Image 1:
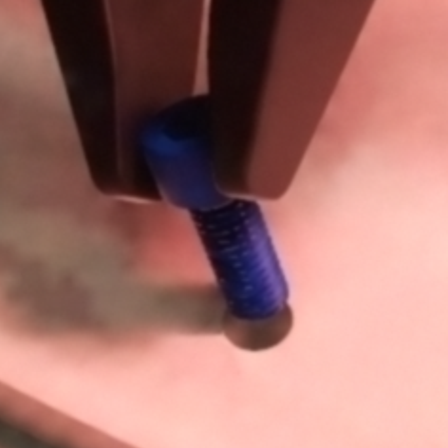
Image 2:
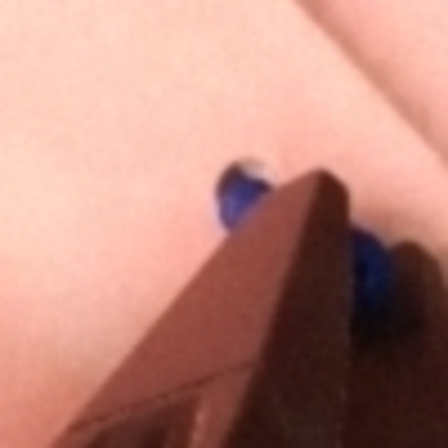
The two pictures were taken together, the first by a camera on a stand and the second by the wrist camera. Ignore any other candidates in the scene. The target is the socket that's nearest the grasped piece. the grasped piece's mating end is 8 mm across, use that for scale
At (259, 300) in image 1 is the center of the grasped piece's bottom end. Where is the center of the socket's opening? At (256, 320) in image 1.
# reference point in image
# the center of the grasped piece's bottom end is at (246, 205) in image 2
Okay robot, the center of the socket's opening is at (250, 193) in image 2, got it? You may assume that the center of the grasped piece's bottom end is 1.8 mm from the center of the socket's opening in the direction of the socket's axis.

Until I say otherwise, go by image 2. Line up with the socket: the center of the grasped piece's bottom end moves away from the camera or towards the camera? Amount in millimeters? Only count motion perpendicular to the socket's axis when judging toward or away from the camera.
0.9 mm away
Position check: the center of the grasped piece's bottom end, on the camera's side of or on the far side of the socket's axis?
Camera's side
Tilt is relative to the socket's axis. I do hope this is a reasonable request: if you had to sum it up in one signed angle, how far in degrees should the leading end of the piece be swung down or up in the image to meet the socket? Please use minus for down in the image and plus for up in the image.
-16°
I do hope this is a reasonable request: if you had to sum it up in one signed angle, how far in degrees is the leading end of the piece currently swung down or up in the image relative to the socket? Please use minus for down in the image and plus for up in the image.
+16°
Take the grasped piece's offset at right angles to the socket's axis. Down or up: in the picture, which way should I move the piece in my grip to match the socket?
up
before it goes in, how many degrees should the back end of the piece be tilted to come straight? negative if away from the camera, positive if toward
+8°
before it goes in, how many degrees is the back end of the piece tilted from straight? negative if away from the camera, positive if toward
-8°
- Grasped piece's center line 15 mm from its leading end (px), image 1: (224, 209)
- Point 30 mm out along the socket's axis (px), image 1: (229, 165)
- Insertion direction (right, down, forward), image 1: [0.17, 0.75, 0.64]
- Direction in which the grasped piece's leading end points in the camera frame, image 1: [0.33, 0.86, 0.40]
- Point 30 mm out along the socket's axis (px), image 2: (330, 197)
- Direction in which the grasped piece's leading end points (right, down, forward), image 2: [-0.40, -0.19, 0.90]
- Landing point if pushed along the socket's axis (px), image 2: (243, 205)
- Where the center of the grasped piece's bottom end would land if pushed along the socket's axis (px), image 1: (260, 308)
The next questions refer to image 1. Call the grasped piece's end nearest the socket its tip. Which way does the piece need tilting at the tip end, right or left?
Left
